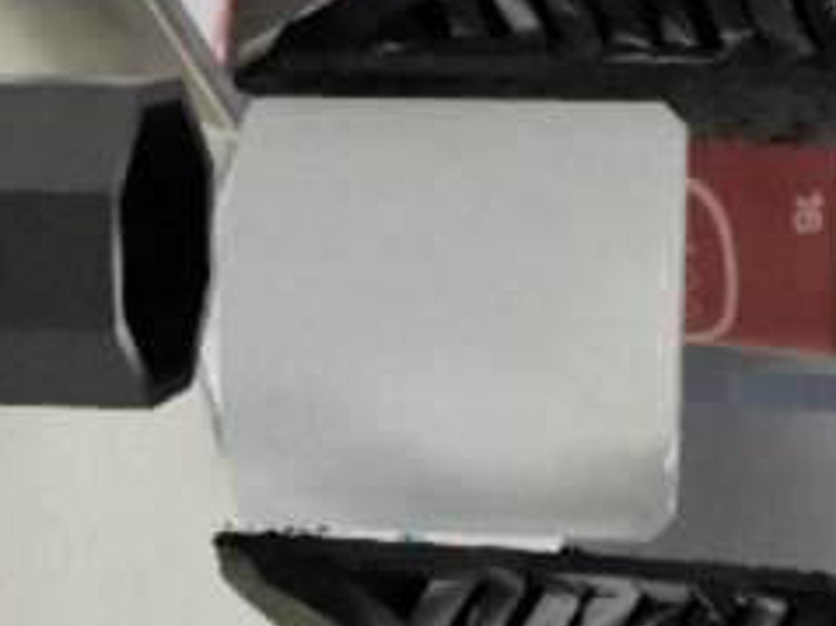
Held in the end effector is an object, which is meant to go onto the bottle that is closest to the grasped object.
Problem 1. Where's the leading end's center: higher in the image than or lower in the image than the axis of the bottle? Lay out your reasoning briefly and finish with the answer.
Leading end at [259, 314], bottle at [167, 242]
Gap along the axis ≈ 6.2 mm
Pushed straight on, it lands at [165, 311]
Its miss has a component of 69.3 px toward the bottom of the picture
Scale that way ≈ 15.81 px/mm
Offset = 69.3 / 15.81 = 4.4 mm
Answer: Lower
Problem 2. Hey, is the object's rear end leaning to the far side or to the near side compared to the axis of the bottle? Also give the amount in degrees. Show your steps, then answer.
Leading end at [259, 314]
20 mm back along its center line: [577, 322]
If it were straight, that would be at [573, 322]
The difference has a component of 5.9 px to the far side
At about 2.69 px/mm, that's 5.9 / 2.69 = 2.2 mm
Its rear end leans asin(2.2 / 20) = 6° that way, so its leading end points to the near side
Answer: 6° to the far side
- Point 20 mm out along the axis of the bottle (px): [475, 248]
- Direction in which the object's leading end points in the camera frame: [-0.99, -0.03, 0.12]
